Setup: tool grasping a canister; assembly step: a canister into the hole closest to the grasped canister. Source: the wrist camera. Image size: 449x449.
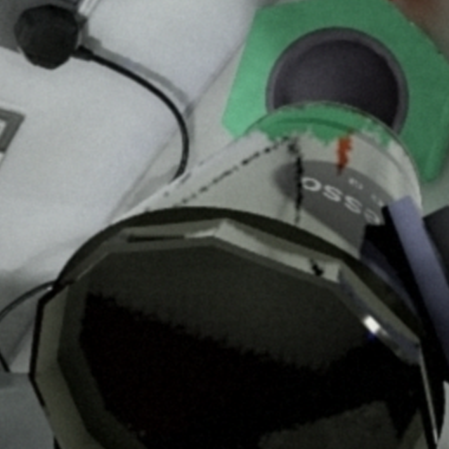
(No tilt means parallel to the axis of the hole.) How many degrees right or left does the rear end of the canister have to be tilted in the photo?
2.0° right.

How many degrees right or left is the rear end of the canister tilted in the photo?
2.0° left.

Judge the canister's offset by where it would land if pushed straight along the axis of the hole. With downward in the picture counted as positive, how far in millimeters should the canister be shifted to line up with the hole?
-34.1 mm

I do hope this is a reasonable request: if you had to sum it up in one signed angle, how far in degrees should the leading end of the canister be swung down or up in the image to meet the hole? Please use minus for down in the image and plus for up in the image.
-5.8°

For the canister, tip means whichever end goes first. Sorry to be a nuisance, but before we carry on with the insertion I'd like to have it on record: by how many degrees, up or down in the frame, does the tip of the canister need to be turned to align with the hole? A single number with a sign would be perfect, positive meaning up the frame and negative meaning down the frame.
-5.8°

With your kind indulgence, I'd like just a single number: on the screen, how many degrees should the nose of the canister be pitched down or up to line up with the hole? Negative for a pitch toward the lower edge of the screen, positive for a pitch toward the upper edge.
-5.8°

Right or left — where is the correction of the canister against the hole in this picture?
Left

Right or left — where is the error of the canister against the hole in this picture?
Right

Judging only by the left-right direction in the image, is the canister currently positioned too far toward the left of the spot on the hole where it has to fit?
No
